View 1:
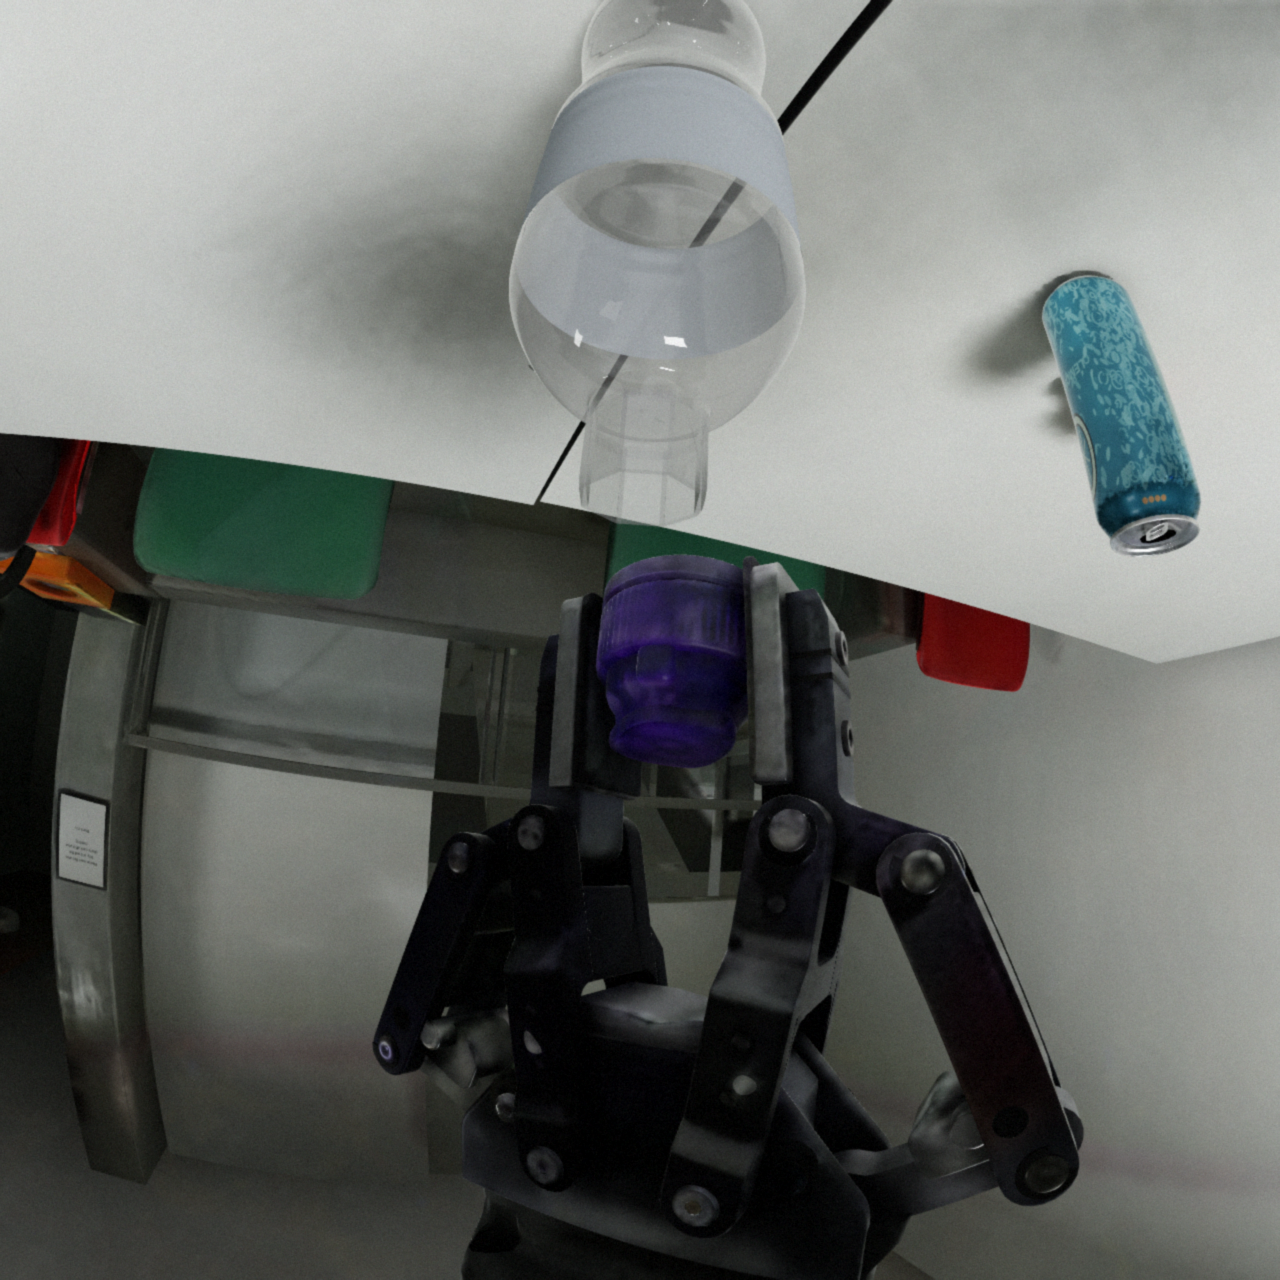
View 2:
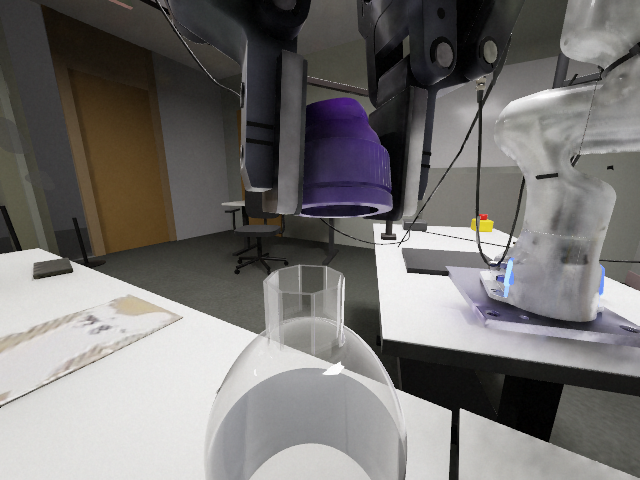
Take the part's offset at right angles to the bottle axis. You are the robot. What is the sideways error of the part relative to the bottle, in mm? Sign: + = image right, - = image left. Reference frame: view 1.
+10.5 mm
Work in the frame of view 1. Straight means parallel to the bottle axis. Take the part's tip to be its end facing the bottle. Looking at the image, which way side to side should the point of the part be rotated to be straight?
Left
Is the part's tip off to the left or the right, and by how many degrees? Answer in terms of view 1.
The right, 3°
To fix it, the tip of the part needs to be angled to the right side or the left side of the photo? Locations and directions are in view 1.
It needs to be angled to the left side.
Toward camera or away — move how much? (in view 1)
0.9 mm away from the camera.
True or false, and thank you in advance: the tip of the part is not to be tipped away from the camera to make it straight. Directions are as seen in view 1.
True
